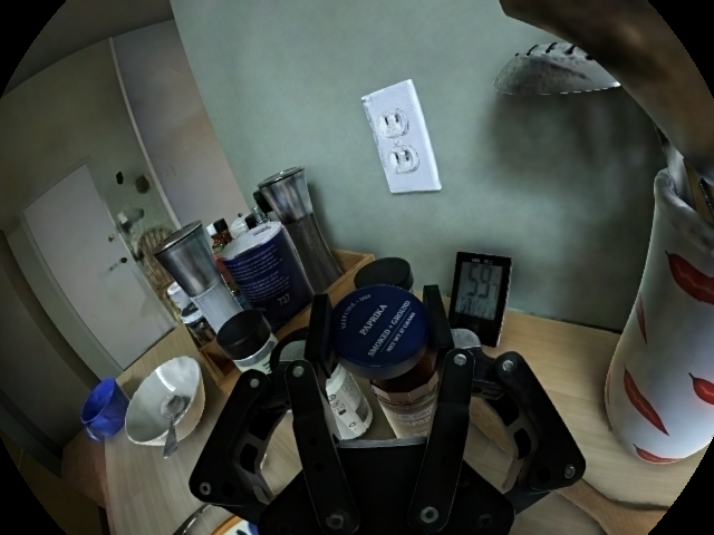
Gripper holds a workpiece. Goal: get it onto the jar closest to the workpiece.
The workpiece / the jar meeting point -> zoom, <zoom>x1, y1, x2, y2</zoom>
<zoom>270, 250, 460, 440</zoom>
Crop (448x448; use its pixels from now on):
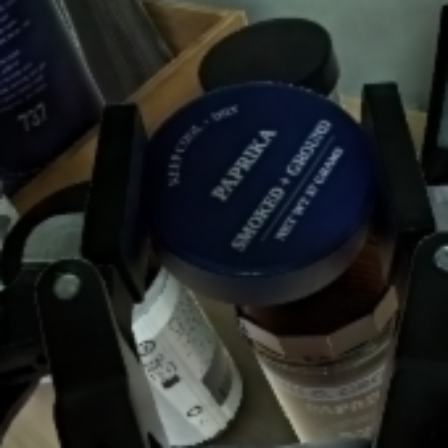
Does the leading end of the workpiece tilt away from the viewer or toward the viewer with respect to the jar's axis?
away
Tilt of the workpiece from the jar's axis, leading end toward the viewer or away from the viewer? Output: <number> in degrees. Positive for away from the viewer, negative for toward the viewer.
13.5
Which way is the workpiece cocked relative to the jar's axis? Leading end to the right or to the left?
left
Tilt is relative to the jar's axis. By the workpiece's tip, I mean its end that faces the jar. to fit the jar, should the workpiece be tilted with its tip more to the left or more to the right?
right
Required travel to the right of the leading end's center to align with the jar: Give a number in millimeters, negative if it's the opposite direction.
7
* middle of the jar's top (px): [312, 262]
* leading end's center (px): [258, 203]
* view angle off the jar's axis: 39.7 degrees
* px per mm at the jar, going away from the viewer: 3.1
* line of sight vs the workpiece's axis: 33.5 degrees
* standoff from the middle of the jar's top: 24 mm
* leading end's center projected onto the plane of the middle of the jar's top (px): [284, 269]
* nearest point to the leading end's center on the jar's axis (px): [289, 195]
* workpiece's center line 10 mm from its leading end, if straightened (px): [245, 171]
